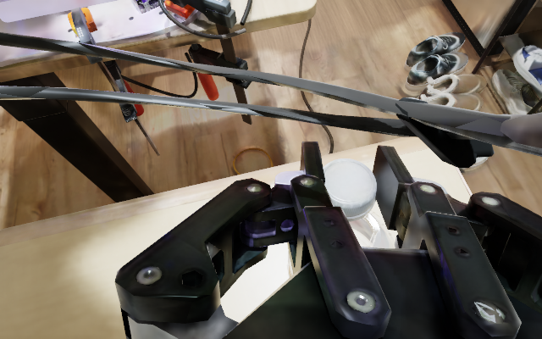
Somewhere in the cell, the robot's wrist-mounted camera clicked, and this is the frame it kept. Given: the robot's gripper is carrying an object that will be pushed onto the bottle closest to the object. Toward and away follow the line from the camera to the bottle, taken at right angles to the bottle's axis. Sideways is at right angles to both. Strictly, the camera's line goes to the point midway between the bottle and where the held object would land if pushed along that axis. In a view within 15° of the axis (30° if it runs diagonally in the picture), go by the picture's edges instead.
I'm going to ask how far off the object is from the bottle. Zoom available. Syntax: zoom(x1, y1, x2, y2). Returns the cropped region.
zoom(250, 110, 420, 280)
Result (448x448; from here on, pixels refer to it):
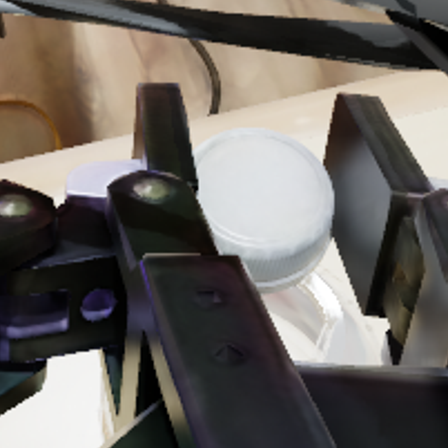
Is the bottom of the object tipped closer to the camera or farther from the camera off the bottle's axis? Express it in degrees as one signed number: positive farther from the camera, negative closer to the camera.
-7.6
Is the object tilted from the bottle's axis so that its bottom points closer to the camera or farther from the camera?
Closer
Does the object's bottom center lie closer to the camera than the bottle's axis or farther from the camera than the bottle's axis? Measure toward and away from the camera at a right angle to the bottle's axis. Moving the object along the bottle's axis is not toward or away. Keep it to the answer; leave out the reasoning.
Farther
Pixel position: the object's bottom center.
(245, 220)
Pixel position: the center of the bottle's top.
(268, 312)
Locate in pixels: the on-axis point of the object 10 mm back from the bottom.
(255, 191)
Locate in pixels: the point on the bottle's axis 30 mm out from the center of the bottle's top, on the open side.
(294, 252)
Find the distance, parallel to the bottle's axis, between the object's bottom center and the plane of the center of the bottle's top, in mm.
13.4 mm
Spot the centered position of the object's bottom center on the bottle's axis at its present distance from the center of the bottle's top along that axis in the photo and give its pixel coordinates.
(278, 288)
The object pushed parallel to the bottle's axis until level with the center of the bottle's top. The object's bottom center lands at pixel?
(237, 249)
